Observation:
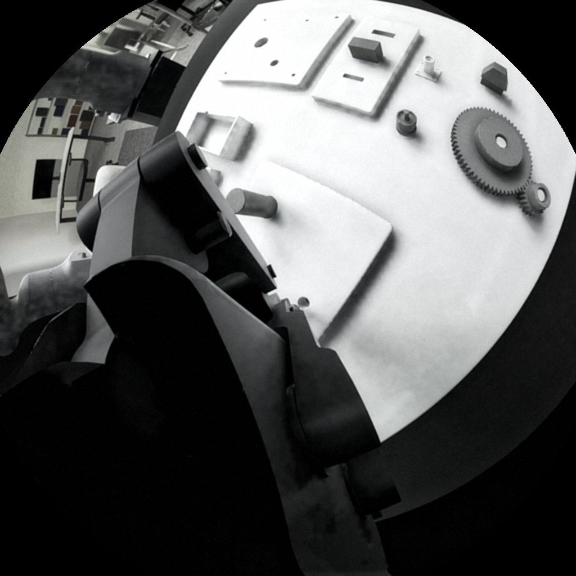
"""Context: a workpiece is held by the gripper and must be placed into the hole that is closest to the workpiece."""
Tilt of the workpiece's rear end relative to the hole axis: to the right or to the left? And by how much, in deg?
Unclear from this view: somewhere between 15° left and 27° right. I'd look again from closer, or from another side.
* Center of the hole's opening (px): (303, 303)
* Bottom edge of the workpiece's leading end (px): (294, 315)
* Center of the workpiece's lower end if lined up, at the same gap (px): (298, 306)
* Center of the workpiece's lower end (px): (294, 309)
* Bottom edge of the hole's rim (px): (303, 309)
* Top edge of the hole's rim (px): (303, 296)
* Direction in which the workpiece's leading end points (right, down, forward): [0.30, -0.27, 0.92]
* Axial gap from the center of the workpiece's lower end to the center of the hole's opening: 9 mm
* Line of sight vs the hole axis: 28°
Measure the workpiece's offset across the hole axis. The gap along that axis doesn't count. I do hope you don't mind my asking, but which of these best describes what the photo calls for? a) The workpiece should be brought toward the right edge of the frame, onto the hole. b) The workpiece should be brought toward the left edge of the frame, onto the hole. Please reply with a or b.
a
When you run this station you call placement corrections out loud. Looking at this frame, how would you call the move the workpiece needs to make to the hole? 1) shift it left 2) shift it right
2
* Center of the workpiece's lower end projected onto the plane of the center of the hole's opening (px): (299, 305)
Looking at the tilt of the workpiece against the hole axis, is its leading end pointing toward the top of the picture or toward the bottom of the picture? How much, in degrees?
Unclear from this view: probably between 30° up and 12° down. A closer look or another angle would help.
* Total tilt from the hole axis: 10°
